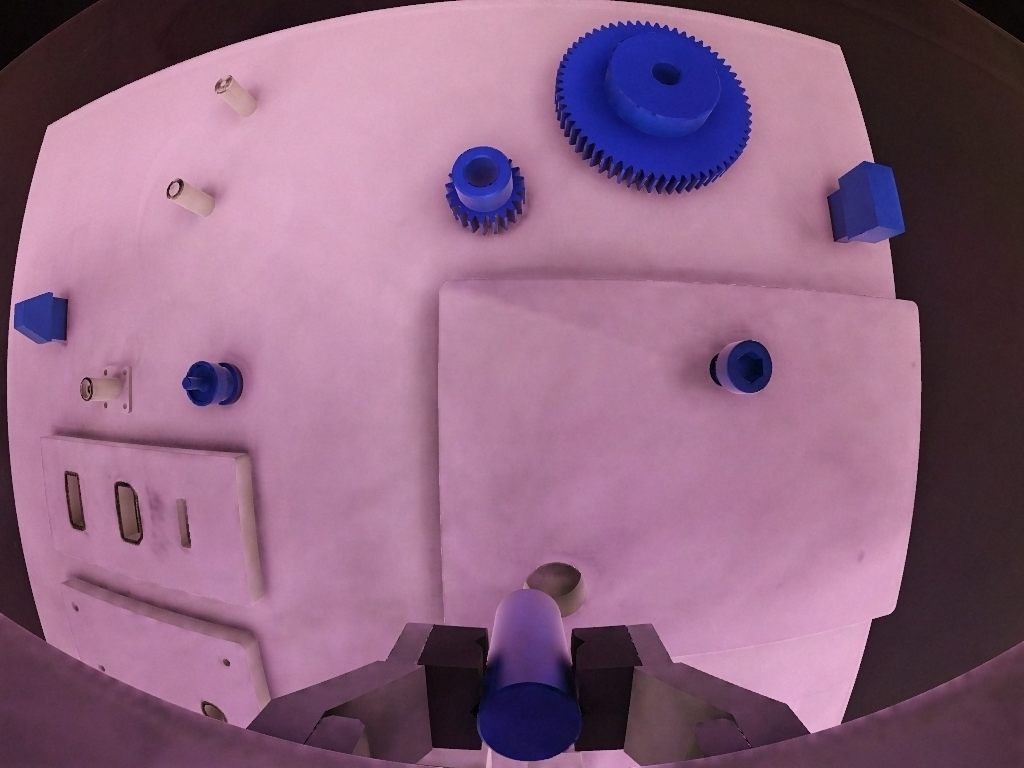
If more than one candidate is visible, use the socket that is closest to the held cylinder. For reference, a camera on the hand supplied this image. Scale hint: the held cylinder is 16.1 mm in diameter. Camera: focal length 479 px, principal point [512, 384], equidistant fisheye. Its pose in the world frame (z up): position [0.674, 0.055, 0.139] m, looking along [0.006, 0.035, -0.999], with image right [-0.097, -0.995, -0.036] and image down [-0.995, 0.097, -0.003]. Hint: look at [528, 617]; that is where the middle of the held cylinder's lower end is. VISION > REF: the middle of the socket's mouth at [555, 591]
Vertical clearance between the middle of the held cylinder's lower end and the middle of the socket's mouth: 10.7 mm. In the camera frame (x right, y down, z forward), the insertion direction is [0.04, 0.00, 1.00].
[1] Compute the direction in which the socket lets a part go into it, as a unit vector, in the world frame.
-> [0.00, 0.00, -1.00]

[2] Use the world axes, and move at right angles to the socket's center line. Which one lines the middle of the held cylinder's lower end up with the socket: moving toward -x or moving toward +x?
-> +x

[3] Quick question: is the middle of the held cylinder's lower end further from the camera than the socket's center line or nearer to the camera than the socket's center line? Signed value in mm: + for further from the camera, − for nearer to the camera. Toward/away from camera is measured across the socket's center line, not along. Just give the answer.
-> +2

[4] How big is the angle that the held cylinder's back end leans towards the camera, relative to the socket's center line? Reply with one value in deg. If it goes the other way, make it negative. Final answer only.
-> +7

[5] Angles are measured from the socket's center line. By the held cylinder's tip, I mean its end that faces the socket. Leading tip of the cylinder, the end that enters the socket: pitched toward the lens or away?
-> Away

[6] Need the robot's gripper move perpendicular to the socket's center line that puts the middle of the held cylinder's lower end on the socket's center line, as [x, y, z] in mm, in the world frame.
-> [1.8, -7.3, 0.0]

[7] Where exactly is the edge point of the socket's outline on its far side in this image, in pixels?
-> [556, 618]

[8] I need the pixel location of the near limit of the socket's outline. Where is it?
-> [553, 562]

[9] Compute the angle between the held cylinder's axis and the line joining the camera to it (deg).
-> 21°

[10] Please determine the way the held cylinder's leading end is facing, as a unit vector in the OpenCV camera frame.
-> [0.03, 0.12, 0.99]

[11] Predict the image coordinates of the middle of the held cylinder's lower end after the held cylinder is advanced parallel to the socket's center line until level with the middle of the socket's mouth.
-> [528, 599]

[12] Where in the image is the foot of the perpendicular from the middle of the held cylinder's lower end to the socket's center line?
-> [557, 608]
